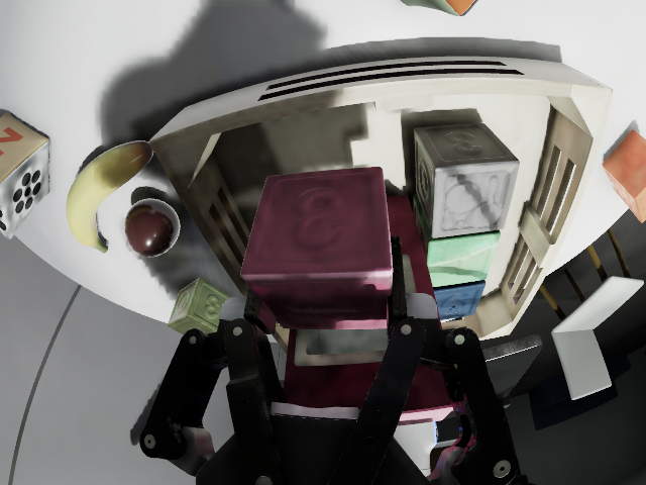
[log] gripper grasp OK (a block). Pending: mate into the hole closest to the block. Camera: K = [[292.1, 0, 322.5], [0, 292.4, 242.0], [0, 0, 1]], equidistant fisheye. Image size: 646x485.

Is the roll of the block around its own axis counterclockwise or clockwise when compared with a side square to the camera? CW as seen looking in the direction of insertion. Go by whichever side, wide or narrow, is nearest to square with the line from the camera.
clockwise
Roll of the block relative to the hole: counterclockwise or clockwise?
clockwise
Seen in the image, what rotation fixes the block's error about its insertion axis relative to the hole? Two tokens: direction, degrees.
anticlockwise 3.4
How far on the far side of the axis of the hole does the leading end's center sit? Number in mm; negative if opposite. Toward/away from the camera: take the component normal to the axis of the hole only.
7.1
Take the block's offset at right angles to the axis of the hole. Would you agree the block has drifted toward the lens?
No
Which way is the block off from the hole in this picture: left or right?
left
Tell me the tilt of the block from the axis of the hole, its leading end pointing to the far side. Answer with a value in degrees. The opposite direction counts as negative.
7.9
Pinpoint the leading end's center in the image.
(336, 283)
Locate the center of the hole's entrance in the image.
(357, 306)
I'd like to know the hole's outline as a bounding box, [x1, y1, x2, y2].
[305, 262, 414, 355]
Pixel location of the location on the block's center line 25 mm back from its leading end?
(329, 257)
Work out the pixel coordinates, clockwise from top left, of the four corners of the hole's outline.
(311, 272), (400, 262), (414, 346), (305, 355)
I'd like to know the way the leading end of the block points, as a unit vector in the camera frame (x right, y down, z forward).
[0.17, 0.59, 0.79]
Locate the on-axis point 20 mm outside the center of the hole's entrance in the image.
(353, 285)
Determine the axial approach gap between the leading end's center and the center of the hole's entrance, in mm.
16.1 mm
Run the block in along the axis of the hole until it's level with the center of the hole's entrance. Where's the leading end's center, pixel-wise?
(341, 299)
